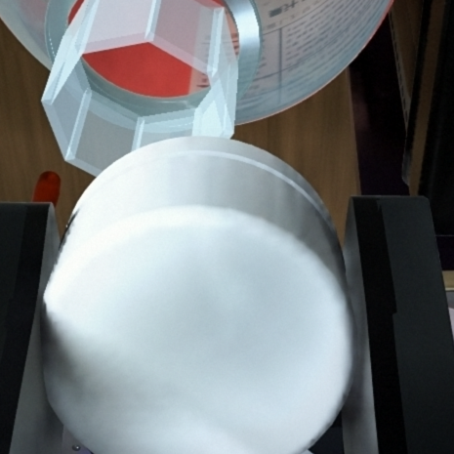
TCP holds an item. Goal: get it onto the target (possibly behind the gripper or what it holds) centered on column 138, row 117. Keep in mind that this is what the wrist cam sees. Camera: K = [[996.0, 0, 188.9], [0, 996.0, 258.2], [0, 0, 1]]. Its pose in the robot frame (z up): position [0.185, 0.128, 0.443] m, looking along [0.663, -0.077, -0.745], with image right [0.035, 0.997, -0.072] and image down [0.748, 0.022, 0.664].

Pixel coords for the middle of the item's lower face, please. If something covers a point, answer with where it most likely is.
(200, 269)
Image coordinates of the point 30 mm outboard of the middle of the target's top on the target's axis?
(108, 268)
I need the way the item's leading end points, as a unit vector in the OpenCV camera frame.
[0.05, -0.41, 0.91]
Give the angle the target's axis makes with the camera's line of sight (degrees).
34 degrees
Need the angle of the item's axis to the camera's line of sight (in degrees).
25 degrees
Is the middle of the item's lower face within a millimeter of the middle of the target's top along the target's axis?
No
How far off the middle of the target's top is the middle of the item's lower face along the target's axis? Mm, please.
29 mm
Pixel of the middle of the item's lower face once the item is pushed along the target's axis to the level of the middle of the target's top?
(214, 123)
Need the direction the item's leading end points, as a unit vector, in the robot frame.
[0.30, -0.03, -0.95]
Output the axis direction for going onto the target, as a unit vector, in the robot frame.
[0.00, 0.00, -1.00]
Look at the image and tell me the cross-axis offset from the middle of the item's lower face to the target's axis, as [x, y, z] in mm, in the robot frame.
[-0.8, -10.2, 0.0]
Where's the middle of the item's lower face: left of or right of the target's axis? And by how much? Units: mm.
Right, 10 mm
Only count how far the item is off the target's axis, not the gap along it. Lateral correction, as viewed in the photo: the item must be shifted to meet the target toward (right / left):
Left
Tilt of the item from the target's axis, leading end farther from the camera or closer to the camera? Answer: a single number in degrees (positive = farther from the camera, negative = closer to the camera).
18
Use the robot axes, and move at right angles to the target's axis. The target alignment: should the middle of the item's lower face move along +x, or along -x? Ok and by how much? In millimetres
-x, 1 mm
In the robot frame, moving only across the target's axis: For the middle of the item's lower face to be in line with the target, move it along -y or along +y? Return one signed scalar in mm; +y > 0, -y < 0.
-10
